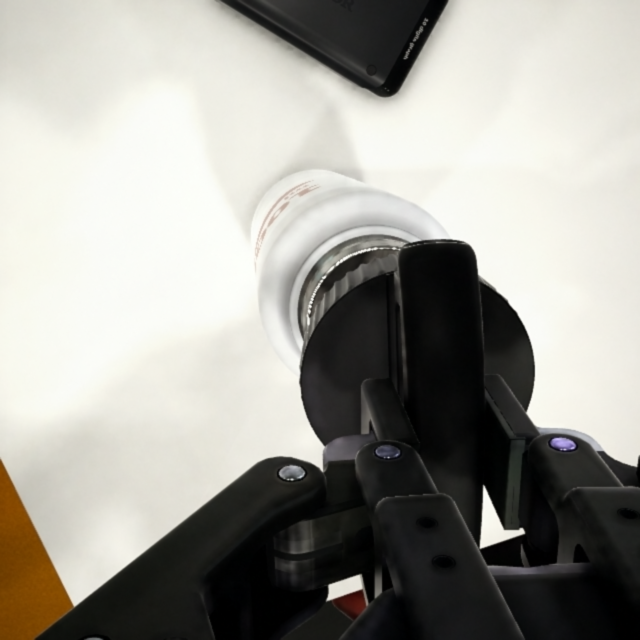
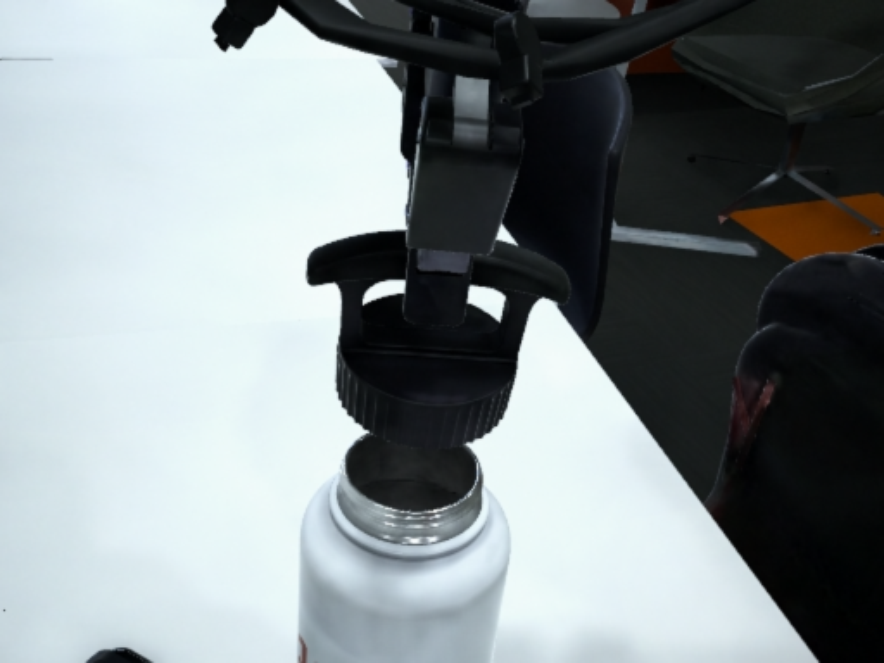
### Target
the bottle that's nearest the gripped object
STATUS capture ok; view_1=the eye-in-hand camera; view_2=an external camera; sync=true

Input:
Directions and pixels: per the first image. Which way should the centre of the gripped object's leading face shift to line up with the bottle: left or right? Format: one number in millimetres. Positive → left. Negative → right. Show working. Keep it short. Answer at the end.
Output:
Leading end at (407,355), bottle at (381,320)
Gap along the axis ≈ 38.2 mm
Pushed straight on, it lands at (383,323)
Its miss has a component of 1.4 px right
Scale that way ≈ 2.61 px/mm
Offset = 1.4 / 2.61 = 0.5 mm
So: 0.5

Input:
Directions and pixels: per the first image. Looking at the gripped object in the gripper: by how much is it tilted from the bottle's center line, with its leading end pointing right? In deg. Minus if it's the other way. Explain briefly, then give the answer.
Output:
Leading end at (407,355)
50 mm back along its center line: (434,426)
If it were straight, that would be at (455,417)
The difference has a component of 19.7 px left
At about 3.89 px/mm, that's 19.7 / 3.89 = 5.1 mm
Its rear end leans asin(5.1 / 50) = 6° that way, so its leading end points right
So: 6

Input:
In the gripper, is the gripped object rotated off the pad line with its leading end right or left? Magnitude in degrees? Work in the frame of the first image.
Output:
1° right

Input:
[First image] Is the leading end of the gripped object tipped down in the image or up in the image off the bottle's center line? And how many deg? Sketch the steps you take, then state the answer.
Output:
Leading end at (407,355)
50 mm back along its center line: (434,426)
If it were straight, that would be at (455,417)
The difference has a component of 8.3 px down in the image
At about 3.7 px/mm, that's 8.3 / 3.7 = 2.2 mm
Its rear end leans asin(2.2 / 50) = 3° that way, so its leading end points up in the image
So: 3° up
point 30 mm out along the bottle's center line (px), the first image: (400,344)
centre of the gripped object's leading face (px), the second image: (422,389)
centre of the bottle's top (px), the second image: (412,466)
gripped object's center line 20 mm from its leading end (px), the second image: (428,349)
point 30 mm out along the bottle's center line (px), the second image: (417,406)
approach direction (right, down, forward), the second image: [-0.08, 0.85, 0.52]
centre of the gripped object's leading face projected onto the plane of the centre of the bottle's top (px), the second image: (415,465)

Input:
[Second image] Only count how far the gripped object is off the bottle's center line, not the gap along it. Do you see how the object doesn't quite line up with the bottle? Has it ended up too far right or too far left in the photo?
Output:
It's ended up too far right.
